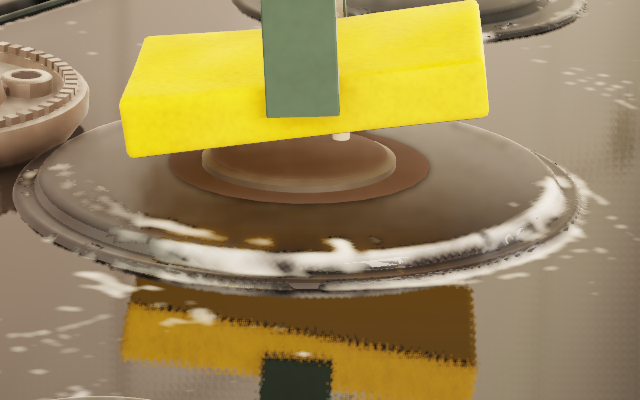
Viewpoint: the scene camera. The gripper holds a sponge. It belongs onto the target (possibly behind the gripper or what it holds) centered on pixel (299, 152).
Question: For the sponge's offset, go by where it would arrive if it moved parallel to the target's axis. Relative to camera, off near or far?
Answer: Near

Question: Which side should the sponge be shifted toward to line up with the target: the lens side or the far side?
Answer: the far side

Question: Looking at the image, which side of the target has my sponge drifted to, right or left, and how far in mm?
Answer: Right, 4.3 mm

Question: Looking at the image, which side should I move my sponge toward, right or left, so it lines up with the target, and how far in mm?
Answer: Left, 4.3 mm

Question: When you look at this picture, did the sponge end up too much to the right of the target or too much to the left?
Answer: right

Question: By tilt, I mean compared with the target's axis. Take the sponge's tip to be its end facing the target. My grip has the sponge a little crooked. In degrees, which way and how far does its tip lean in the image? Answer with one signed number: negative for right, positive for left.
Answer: -9°
